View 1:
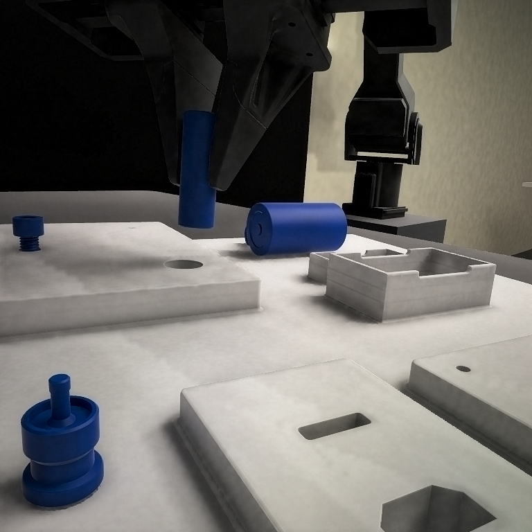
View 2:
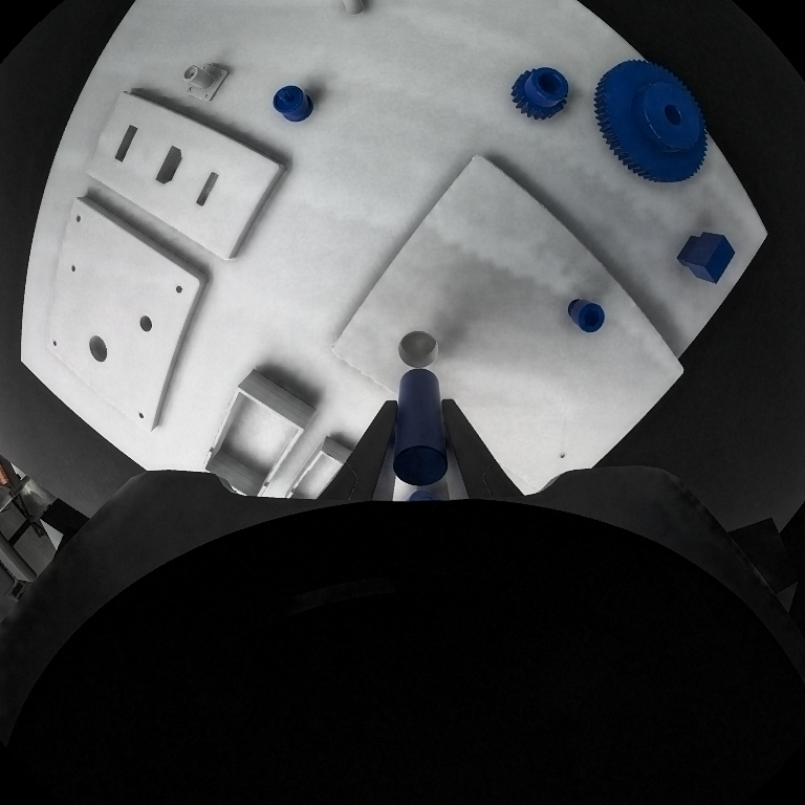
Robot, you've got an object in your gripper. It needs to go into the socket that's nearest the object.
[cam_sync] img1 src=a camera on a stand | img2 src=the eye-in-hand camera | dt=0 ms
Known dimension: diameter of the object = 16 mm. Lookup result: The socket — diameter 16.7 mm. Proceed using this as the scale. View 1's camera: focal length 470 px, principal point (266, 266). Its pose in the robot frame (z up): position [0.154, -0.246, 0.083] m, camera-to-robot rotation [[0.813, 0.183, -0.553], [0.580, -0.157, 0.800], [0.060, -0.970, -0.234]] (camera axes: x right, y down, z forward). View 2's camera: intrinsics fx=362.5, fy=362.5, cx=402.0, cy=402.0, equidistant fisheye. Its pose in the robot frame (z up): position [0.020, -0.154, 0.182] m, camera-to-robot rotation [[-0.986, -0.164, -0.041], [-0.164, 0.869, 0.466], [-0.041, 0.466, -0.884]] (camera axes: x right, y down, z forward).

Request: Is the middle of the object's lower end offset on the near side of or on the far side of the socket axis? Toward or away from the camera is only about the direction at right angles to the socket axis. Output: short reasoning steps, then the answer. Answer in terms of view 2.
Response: View 2: leading end at (419, 385), socket at (418, 349)
View 1: leading end at (195, 226), socket at (183, 264)
Let g be the gap along the axis, d the offset away from view 2's camera, and s the offset to the right in view 2
s ≈ 0.4 mm
In view 2 it looks 14.4 mm out along the axis: 0.33 g + 0.94 d = 14.4
In view 1 it looks 16.9 mm out along the axis: 0.97 g + 0.2 d + 0.13 s = 16.9
Solving: g = 15.3 mm, d = 9.9 mm
So: far side

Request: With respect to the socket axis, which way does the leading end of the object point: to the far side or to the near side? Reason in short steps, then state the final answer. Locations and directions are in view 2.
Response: If it were straight, the object would be seen about 25° from end-on
It's seen about 29° from end-on
Its tail end leans 29 - 25 = 4° to the far side, so its leading end points to the near side
So: near side
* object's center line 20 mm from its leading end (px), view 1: (198, 181)
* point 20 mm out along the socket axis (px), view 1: (184, 218)
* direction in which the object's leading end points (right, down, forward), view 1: [-0.08, 0.98, 0.17]
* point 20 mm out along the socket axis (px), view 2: (418, 367)
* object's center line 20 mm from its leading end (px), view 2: (419, 412)
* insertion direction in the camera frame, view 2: [0.04, -0.47, 0.88]
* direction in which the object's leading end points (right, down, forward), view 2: [0.03, -0.53, 0.85]
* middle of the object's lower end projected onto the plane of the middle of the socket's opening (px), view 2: (419, 370)
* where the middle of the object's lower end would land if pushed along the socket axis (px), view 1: (195, 259)
